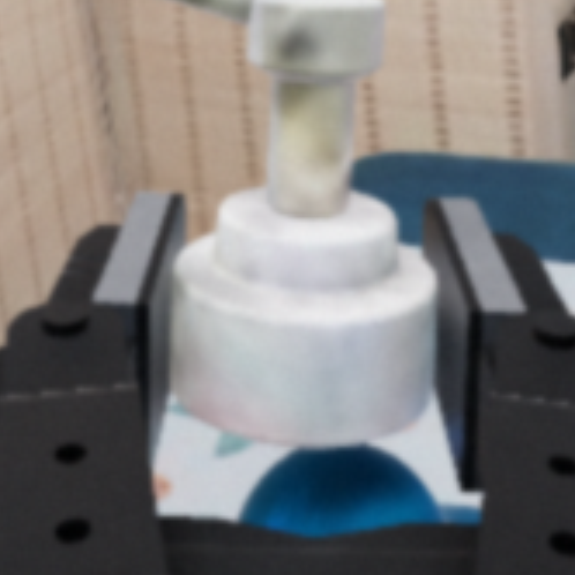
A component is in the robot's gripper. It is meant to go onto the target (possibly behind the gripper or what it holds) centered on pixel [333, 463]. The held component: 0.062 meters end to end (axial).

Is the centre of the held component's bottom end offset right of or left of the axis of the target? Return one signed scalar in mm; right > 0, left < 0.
-3.6

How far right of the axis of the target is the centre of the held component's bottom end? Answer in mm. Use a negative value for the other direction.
-3.6

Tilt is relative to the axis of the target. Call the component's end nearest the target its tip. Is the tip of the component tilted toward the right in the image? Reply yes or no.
no

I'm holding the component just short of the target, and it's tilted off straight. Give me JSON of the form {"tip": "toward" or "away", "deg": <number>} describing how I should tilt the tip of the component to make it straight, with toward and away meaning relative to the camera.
{"tip": "away", "deg": 7}

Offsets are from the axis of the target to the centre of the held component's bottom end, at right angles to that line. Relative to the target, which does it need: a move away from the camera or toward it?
toward

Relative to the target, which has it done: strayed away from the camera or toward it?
away
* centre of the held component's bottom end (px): (299, 381)
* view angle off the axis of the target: 54°
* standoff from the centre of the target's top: 8.6 mm
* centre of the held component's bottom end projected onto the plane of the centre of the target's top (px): (304, 438)
